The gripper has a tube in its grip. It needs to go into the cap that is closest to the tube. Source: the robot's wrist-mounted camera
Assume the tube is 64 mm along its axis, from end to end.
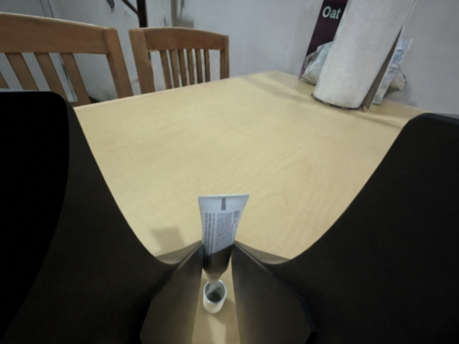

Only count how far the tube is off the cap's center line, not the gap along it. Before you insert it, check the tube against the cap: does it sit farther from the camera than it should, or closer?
Farther
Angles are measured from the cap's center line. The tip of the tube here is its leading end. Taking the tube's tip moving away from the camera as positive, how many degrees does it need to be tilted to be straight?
10°
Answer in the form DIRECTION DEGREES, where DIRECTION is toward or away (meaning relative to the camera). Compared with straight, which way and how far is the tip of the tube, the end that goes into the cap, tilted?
toward 10
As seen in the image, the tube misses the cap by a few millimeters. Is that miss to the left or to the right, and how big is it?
To the left, 2.6 mm
